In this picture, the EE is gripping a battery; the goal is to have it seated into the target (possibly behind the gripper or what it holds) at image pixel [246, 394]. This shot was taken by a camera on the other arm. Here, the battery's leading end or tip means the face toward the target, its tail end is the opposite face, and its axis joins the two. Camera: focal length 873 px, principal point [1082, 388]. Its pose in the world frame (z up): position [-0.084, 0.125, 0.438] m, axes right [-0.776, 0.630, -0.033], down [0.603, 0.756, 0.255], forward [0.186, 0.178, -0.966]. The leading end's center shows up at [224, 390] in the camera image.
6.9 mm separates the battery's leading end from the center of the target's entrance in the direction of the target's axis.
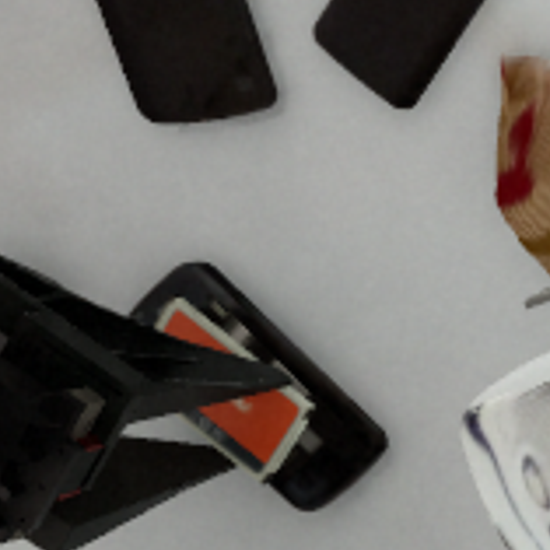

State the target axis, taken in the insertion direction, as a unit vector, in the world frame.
[0.00, 0.00, -1.00]

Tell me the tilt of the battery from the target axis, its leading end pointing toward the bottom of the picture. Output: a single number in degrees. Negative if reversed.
4

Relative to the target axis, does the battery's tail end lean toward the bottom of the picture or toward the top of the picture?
up

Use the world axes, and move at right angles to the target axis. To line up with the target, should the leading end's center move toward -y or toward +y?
+y

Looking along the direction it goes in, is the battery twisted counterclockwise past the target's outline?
Yes.

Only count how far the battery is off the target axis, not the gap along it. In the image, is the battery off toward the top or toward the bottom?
Top

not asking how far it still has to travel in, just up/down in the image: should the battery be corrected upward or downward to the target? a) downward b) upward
a
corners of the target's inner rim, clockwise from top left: [210, 294], [346, 425], [280, 488], [145, 363]
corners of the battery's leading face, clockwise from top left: [179, 294], [317, 407], [268, 483], [133, 373]
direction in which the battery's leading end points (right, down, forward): [0.10, -0.20, 0.98]
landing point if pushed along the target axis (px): [237, 387]
